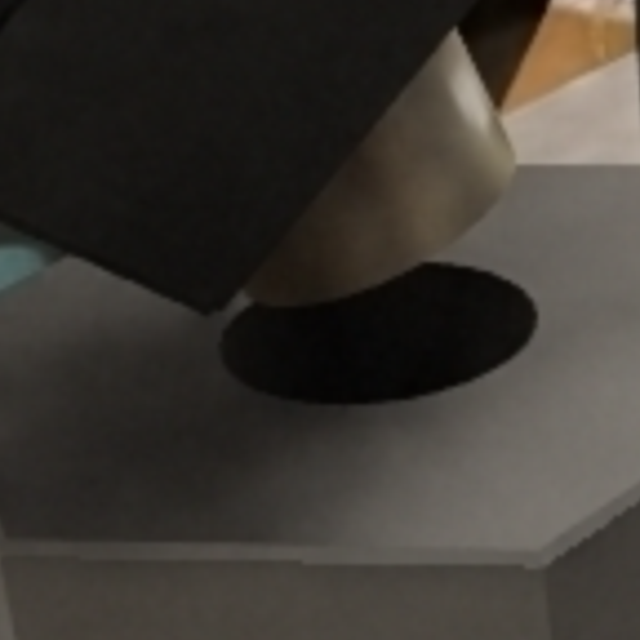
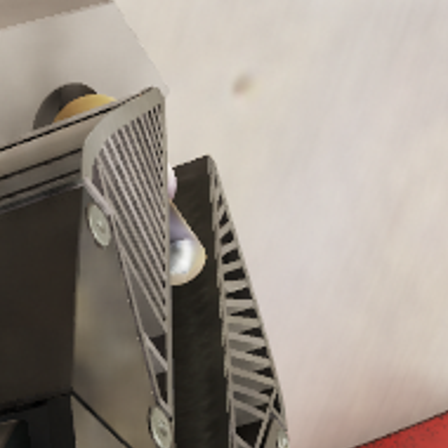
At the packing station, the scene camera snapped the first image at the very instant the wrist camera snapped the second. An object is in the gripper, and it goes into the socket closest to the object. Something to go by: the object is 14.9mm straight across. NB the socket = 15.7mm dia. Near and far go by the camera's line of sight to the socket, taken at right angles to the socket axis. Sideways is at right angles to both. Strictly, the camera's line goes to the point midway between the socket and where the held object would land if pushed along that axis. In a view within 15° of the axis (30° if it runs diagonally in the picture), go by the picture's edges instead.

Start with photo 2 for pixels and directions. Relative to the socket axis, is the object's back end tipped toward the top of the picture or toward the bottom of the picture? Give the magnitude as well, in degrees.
down, 16°
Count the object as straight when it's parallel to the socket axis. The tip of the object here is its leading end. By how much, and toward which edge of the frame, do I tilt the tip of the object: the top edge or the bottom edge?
16° toward the bottom edge
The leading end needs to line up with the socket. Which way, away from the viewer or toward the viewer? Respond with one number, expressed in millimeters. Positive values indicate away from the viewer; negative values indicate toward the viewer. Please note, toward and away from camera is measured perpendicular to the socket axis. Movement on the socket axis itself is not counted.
-0.2
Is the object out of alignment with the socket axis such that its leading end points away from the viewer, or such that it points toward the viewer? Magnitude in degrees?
away, 10°
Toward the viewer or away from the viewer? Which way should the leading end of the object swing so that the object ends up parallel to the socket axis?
toward
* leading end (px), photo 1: [375, 214]
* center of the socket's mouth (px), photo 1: [379, 329]
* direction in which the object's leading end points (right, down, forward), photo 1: [0.37, 0.81, 0.46]
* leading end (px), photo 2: [90, 132]
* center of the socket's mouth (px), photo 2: [69, 124]
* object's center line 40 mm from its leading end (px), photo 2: [175, 256]
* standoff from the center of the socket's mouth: 6.2 mm
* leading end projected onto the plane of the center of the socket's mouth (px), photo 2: [70, 122]
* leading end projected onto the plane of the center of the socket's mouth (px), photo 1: [388, 327]
